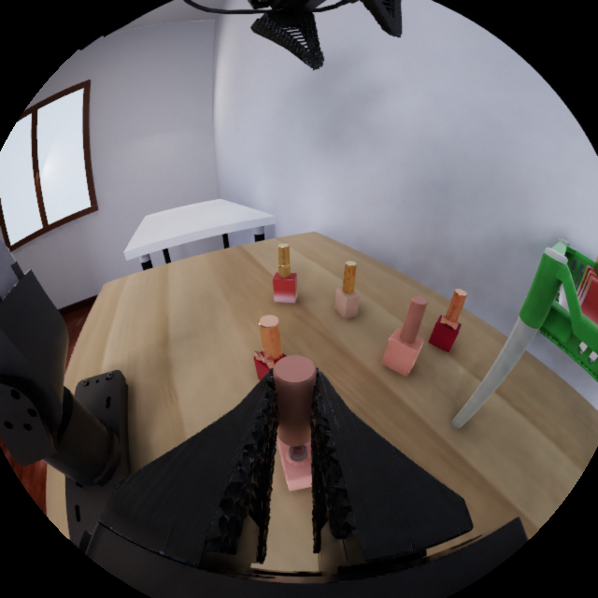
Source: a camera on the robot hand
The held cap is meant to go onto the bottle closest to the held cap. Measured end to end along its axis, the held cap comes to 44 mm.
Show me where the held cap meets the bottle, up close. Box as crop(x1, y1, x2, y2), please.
crop(240, 400, 340, 500)
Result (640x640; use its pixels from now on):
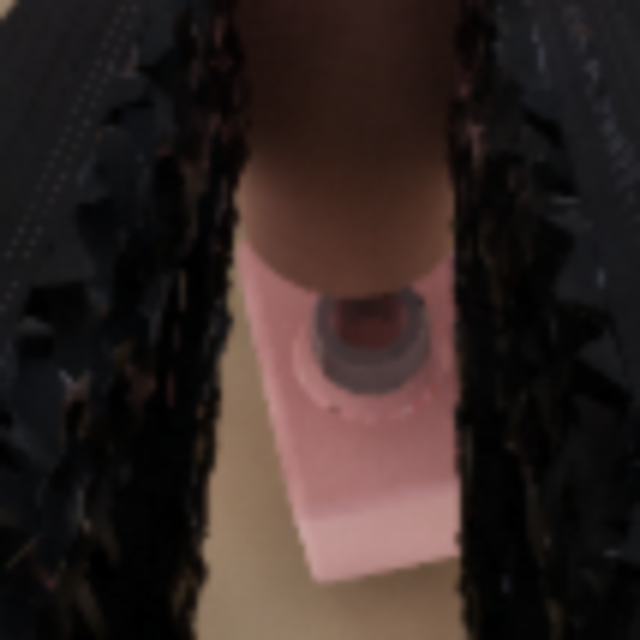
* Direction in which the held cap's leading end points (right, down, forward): [-0.01, 0.90, 0.44]
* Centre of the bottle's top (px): (369, 317)
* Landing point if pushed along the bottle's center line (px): (360, 320)
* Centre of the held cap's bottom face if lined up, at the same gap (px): (362, 197)
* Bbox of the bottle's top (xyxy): [312, 268, 425, 366]
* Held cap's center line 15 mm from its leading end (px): (351, 93)
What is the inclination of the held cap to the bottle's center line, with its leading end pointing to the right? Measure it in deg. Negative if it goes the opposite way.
-2
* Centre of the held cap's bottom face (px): (352, 201)
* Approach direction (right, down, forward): [0.01, 0.85, 0.53]
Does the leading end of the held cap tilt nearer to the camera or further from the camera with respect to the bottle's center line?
Nearer
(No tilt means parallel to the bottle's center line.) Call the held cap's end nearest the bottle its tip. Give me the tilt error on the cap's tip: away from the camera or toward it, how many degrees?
Toward the camera, 6°
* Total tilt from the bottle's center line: 6 deg
